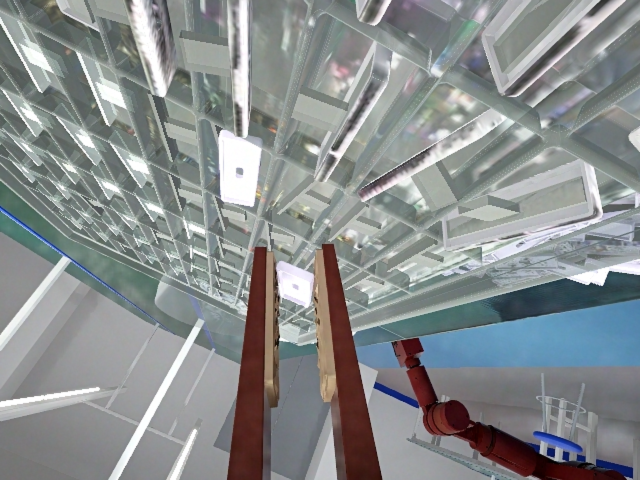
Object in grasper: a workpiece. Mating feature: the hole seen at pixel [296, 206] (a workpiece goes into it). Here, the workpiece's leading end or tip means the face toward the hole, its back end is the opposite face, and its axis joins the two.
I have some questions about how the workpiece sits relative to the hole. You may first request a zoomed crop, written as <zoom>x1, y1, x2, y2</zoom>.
<zoom>180, 40, 440, 300</zoom>
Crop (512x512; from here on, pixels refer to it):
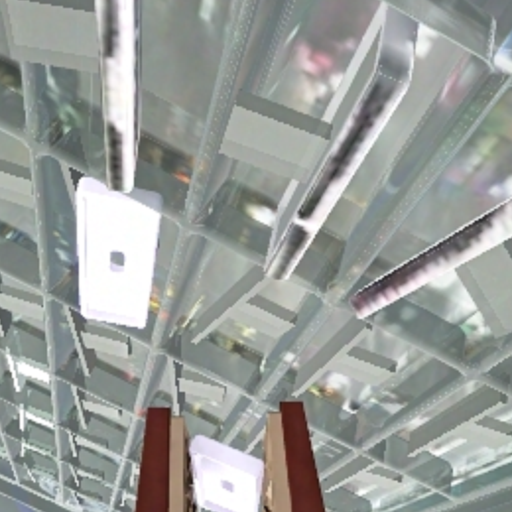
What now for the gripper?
Roll the workpiece 12 deg clockwise, as seen from its back end. Shift the workpiece 12 mm left and 18 mm toward the camera. Then guide it straight in.
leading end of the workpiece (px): (231, 478)
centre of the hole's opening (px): (228, 328)
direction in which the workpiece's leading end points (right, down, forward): [0.38, -0.84, 0.38]
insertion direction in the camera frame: [0.37, -0.83, 0.41]
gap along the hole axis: 18 mm
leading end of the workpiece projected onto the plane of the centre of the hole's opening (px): (268, 395)
